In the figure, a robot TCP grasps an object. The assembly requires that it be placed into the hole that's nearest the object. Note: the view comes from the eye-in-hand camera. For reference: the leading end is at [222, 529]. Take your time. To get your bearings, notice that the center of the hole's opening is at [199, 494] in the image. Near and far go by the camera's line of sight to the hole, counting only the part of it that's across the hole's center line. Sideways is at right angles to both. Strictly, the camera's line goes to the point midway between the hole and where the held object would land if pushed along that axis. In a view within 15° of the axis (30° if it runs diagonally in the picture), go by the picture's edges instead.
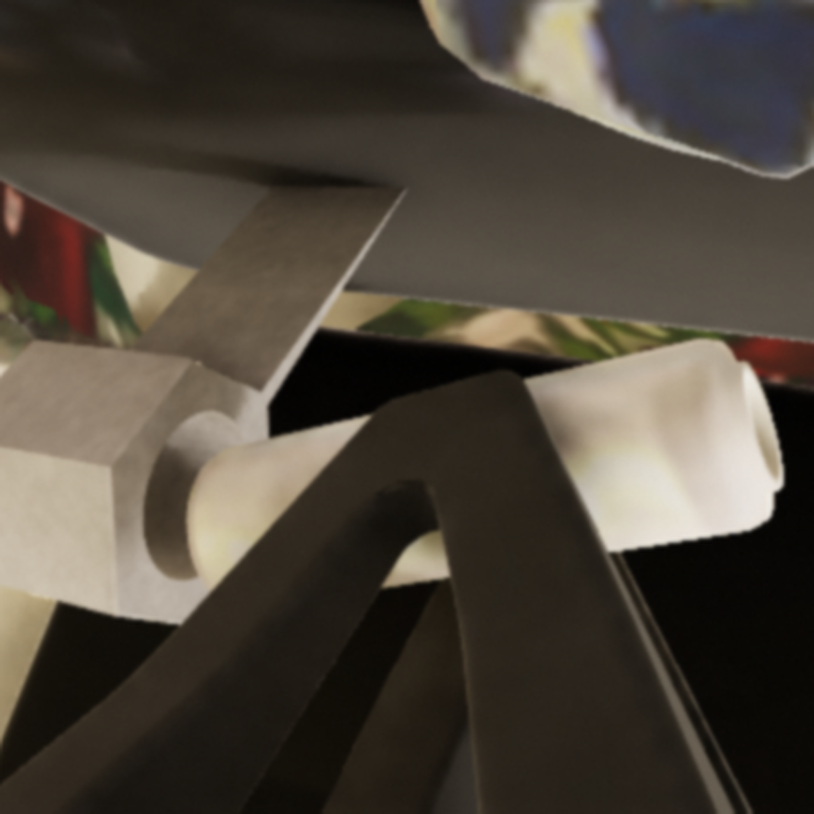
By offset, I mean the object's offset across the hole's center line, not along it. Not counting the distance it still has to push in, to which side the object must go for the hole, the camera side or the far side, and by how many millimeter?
To the far side, 4.4 mm.
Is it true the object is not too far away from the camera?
Yes
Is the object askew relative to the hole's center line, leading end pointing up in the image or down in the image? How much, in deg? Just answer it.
down, 17.1 deg
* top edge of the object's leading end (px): [223, 460]
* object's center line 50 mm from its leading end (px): [671, 442]
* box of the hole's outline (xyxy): [142, 411, 249, 580]
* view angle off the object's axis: 52.1 deg
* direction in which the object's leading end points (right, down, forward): [-0.87, 0.30, 0.39]
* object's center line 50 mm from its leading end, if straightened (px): [689, 626]
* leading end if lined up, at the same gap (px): [252, 504]
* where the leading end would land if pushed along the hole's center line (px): [168, 518]
